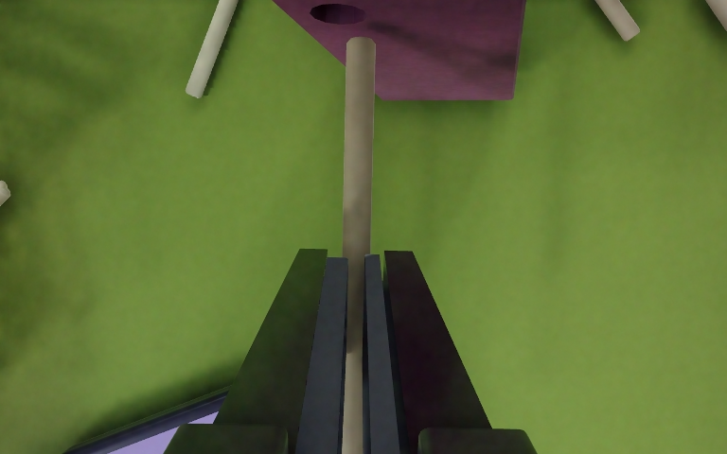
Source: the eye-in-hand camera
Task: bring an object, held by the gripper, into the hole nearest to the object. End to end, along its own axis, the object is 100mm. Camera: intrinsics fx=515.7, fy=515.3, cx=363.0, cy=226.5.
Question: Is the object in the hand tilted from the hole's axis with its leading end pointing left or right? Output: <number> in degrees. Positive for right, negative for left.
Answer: -1
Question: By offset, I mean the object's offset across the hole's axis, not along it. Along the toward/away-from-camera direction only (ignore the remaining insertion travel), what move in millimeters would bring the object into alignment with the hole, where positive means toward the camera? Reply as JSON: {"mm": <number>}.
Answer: {"mm": 1.5}
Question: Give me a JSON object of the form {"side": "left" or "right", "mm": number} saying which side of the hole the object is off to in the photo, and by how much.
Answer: {"side": "right", "mm": 3.4}
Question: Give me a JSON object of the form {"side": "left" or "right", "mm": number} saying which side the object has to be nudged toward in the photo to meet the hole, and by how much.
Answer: {"side": "left", "mm": 3.4}
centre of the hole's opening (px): (338, 14)
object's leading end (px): (361, 40)
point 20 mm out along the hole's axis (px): (332, 157)
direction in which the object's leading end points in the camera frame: [0.02, -1.00, -0.06]
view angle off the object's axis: 73°
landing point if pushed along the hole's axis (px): (362, 19)
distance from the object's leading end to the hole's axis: 3.7 mm
